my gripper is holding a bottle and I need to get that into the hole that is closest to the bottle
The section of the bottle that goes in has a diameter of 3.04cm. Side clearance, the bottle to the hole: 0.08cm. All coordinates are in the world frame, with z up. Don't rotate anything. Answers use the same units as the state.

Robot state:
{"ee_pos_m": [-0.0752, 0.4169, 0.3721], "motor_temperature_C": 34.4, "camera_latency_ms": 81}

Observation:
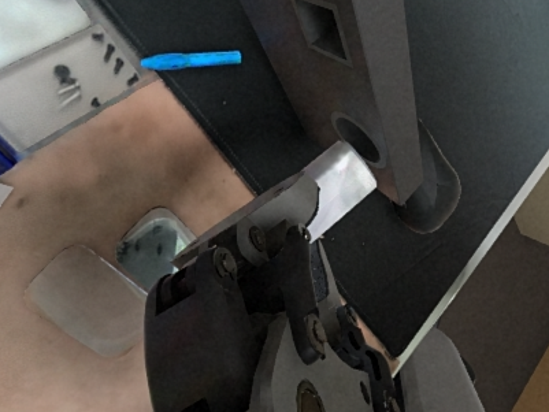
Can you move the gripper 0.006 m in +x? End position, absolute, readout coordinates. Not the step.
[-0.0692, 0.4169, 0.3721]
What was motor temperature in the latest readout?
34.4 C
